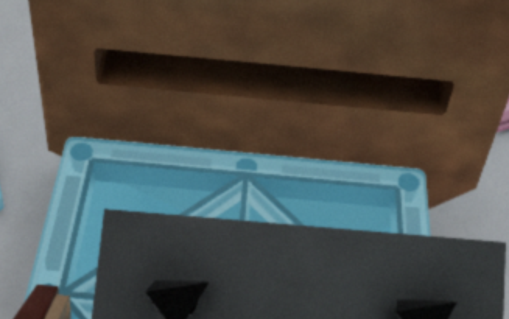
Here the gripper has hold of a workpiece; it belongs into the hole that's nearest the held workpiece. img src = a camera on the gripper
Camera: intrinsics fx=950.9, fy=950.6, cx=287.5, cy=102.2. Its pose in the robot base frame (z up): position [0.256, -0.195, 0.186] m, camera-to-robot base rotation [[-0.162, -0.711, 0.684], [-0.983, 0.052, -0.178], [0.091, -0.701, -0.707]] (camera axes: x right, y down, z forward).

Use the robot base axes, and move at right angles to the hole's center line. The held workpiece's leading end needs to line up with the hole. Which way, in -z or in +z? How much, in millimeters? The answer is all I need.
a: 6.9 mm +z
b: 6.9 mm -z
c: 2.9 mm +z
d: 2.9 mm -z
c

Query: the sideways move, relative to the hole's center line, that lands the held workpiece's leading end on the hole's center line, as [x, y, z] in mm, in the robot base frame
[-0.9, -4.3, 2.9]

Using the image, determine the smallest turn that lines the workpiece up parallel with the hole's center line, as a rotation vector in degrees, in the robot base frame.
[0, 1, 0]

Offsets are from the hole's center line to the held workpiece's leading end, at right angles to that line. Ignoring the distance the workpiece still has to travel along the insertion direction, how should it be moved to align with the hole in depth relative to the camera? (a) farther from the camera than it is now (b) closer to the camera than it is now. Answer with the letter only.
b

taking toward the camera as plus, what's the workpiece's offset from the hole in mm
-2.8 mm

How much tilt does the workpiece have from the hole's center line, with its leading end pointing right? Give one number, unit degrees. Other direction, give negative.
0

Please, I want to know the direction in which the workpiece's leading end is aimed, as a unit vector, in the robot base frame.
[0.98, -0.19, 0.02]

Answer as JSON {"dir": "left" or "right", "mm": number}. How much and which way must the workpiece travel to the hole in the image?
{"dir": "right", "mm": 4.4}

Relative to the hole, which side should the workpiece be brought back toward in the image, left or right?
Right

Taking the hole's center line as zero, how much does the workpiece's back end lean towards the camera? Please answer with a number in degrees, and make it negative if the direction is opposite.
-1
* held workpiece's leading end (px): (247,160)
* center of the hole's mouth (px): (273,82)
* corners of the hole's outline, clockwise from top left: (93,47), (455,81), (444,115), (96,83)
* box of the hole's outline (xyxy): [93, 47, 455, 115]
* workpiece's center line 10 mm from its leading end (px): (243,198)
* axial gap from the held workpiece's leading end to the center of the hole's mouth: 21.1 mm
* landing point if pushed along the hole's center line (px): (253,89)
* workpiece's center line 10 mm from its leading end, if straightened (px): (243,197)
